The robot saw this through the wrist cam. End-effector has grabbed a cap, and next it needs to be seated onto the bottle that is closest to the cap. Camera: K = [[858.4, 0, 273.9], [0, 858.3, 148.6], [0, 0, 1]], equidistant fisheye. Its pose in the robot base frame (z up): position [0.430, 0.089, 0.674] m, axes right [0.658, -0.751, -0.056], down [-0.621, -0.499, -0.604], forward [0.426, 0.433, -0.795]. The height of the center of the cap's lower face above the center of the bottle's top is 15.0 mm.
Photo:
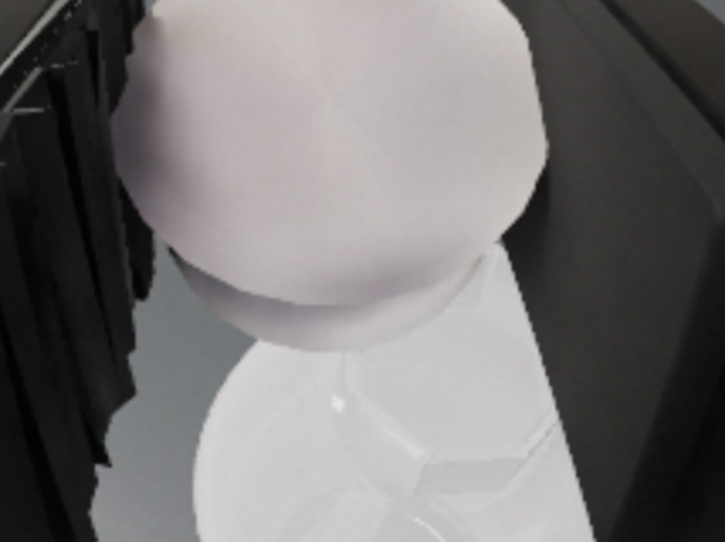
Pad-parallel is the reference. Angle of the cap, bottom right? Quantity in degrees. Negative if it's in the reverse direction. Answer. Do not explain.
0
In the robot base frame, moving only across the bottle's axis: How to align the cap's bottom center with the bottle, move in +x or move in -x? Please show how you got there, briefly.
Move right ≈ 15.5 mm, along [0.50, -0.87, 0.00]
Move away from the camera ≈ -7.0 mm, along [0.87, 0.50, 0.00]
x: 15.5 × 0.5 + -7.0 × 0.87 = 1.7 mm
=> +x
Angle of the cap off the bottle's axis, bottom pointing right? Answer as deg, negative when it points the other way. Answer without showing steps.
-2
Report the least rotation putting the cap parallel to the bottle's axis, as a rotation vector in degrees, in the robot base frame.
[-5, 5, 0]
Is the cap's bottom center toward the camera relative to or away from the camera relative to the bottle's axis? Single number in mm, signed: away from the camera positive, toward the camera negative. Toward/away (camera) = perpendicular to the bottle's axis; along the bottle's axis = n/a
7.0
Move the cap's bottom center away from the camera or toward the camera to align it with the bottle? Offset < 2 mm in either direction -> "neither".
toward
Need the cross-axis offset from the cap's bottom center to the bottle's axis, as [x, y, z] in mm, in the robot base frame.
[1.7, -16.9, 0.0]
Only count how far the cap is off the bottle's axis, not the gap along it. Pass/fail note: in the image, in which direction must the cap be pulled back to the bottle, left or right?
Right
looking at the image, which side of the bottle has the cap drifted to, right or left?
left
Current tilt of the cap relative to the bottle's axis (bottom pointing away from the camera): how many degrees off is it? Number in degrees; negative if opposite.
7
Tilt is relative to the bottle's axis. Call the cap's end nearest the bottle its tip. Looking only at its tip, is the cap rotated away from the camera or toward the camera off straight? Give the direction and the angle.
Away from the camera, 7°
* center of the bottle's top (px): [464, 346]
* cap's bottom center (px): [327, 190]
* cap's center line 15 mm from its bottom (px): [329, 103]
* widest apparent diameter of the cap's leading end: 334 px
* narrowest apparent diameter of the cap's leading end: 297 px
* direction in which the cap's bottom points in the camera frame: [0.05, 0.50, 0.87]
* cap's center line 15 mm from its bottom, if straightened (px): [326, 84]
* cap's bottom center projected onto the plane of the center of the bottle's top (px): [328, 269]
